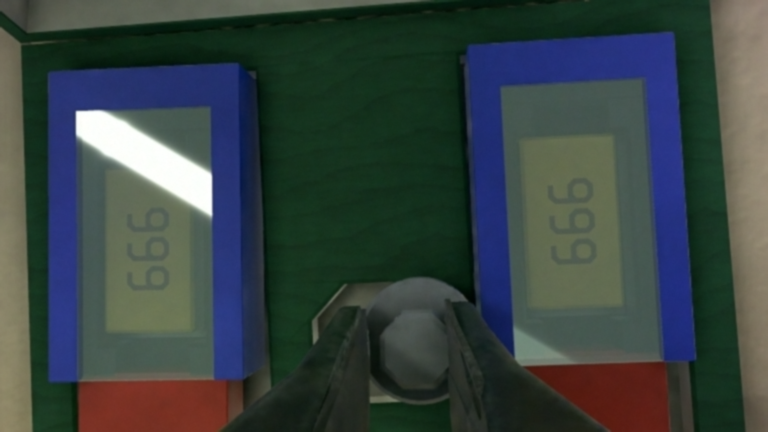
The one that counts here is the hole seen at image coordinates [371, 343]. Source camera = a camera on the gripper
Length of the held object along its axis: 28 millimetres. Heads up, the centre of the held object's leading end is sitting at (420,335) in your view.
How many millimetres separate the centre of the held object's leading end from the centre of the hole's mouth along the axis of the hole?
Hard to tell when looking along the axis: about 8 to 28 mm. A look from the side would help.

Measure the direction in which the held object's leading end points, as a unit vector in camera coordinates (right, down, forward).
[0.07, 0.05, 1.00]

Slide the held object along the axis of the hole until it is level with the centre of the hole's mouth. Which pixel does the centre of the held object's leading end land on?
(421,328)

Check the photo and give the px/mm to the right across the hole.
4.1

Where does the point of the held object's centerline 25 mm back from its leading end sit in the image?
(417,349)

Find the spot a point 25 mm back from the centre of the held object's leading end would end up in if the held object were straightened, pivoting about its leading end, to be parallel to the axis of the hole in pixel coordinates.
(417,349)

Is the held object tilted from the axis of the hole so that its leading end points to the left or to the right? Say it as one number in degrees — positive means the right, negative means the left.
0

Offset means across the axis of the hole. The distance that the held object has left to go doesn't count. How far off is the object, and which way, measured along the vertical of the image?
3 mm toward the top

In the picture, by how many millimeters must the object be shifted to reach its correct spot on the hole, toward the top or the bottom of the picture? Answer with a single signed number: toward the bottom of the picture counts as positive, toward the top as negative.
+3 mm
